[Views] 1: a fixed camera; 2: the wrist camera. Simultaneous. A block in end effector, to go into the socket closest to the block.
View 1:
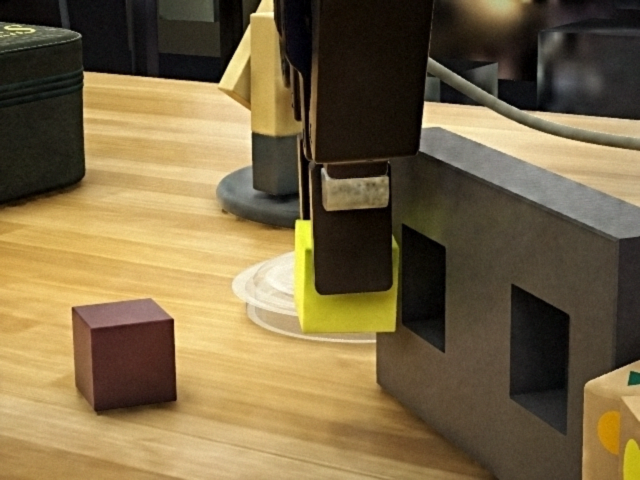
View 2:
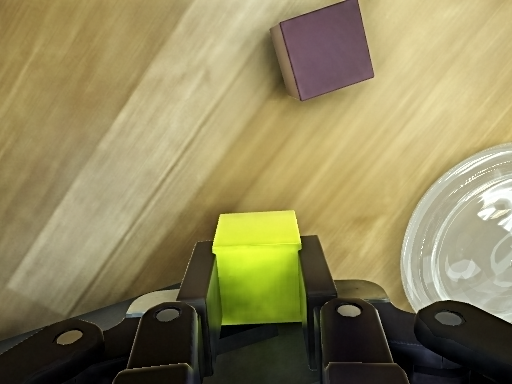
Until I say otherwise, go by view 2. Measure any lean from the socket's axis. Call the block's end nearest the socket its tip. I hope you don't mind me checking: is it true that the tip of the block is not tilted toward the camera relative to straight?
Yes

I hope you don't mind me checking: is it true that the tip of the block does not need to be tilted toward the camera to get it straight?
No

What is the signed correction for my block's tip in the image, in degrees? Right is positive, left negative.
13°

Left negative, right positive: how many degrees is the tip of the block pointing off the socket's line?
-13°

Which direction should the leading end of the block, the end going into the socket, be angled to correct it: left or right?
right

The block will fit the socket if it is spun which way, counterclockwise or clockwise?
counterclockwise

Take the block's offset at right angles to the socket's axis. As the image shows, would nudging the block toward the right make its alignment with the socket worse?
Yes

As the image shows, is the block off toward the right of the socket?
Yes
